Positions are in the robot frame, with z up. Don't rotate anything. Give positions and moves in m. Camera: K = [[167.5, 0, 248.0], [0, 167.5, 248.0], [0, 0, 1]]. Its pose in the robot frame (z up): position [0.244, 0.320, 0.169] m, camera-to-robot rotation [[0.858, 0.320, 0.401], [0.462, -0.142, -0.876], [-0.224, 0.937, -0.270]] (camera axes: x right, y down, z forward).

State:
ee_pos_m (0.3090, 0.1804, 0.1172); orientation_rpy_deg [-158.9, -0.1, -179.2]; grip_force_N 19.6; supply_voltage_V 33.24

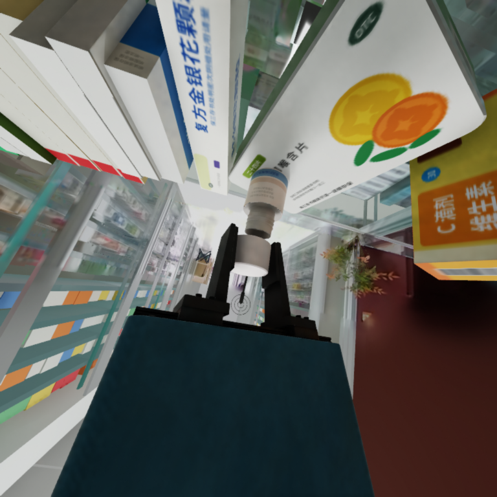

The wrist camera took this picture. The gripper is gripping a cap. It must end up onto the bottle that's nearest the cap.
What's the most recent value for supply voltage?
33.24 V

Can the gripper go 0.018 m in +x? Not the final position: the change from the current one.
(0.0180, 0.0000, 0.0000)
